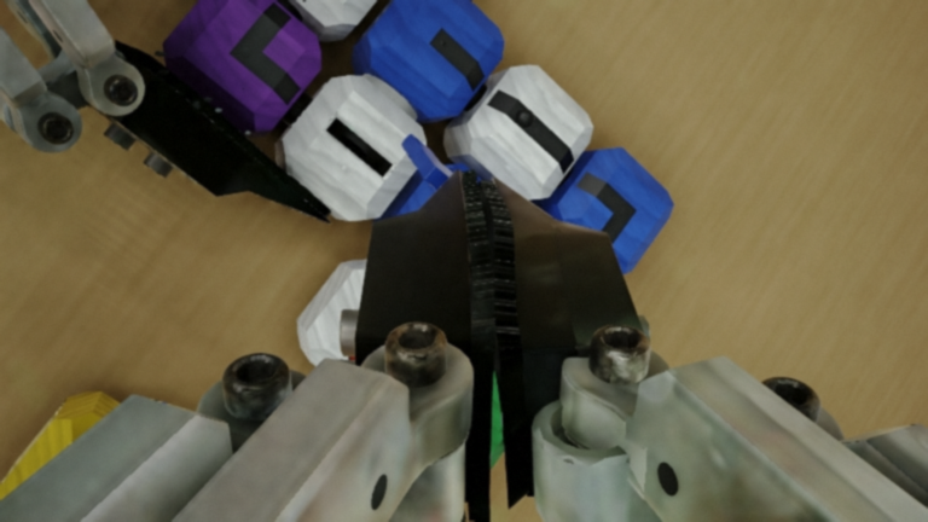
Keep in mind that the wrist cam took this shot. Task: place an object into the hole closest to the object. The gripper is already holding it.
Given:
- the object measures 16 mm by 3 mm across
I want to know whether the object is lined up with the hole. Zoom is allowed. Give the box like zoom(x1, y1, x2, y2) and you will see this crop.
zoom(280, 10, 530, 260)
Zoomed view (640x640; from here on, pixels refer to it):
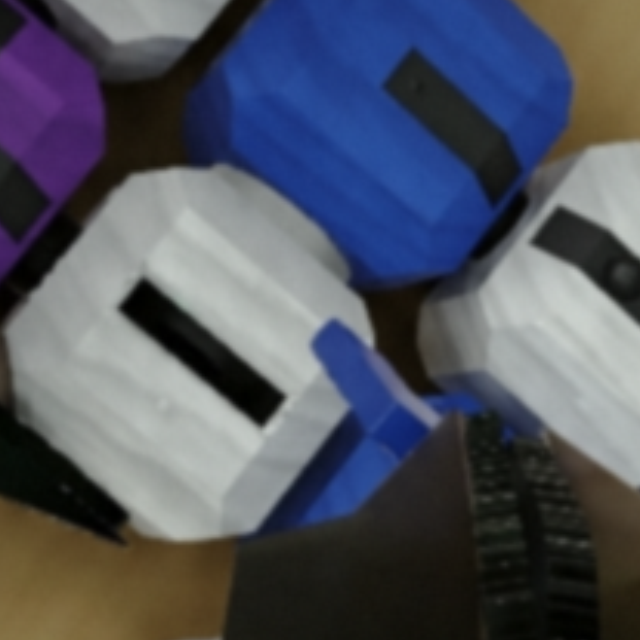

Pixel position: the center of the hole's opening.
[204, 353]

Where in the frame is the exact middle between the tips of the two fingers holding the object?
[487, 466]

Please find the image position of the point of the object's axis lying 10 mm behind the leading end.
[421, 426]

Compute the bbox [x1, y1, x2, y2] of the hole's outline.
[117, 275, 288, 429]

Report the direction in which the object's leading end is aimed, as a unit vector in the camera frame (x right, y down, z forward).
[-0.27, -0.42, 0.86]

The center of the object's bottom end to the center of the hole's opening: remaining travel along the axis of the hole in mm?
Hard to tell from nearly end-on: probably 26 to 45 mm. A side view would settle it.

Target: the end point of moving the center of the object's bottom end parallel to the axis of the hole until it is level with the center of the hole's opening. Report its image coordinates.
[290, 396]

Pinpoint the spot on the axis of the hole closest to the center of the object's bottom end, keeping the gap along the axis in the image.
[286, 331]

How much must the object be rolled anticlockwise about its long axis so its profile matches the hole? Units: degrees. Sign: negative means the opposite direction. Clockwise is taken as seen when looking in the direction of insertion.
-2

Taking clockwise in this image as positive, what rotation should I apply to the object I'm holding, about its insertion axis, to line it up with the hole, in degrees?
+2°

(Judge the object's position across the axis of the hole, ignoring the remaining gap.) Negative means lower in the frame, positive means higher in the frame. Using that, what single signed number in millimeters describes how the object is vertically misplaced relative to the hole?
-4 mm

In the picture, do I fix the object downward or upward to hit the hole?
Fix it upward in the picture.

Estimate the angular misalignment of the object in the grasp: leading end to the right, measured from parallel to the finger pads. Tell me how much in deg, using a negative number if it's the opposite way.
-15

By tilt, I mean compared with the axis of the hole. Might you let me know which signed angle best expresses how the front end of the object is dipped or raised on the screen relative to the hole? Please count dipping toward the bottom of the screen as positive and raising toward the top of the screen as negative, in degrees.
-20°

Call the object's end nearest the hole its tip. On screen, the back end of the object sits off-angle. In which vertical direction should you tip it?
Up

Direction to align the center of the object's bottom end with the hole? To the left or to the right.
Left
